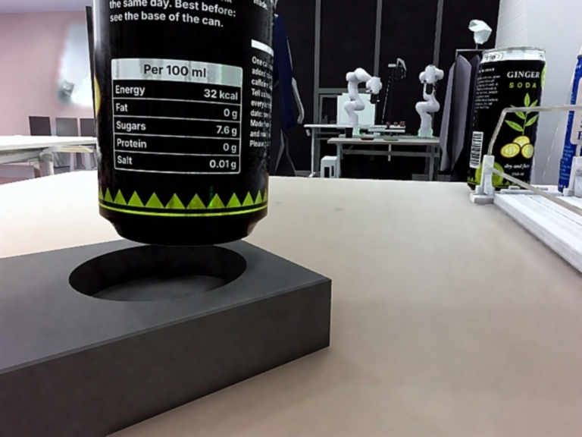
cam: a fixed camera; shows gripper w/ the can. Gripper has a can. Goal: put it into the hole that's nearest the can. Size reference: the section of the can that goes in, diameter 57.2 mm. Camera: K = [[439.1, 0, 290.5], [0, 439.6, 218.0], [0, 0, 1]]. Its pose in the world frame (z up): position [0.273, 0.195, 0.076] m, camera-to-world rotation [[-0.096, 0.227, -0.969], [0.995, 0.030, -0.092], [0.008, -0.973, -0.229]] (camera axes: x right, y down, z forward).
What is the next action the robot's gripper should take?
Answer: Swing the can's upper end 3 degrees to the left and 2 degrees toward the viewer, pivoting on its leading end. Move the can 9.0 mm to the left and 5.4 mm toward the viewer. Then slide it straight in.
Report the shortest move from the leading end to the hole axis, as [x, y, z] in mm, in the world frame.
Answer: [8.3, -6.5, 0.0]
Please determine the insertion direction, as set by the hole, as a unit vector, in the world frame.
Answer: [0.00, 0.00, -1.00]
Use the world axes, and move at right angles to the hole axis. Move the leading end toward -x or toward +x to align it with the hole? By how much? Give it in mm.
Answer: +x, 8.3 mm
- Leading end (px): [186, 231]
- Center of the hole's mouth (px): [162, 266]
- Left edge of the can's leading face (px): [116, 232]
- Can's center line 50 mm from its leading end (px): [187, 86]
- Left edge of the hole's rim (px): [70, 273]
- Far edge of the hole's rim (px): [163, 243]
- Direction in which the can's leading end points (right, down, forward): [-0.04, 0.98, 0.18]
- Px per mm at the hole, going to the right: 3.0
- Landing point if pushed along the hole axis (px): [188, 259]
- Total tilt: 3 degrees
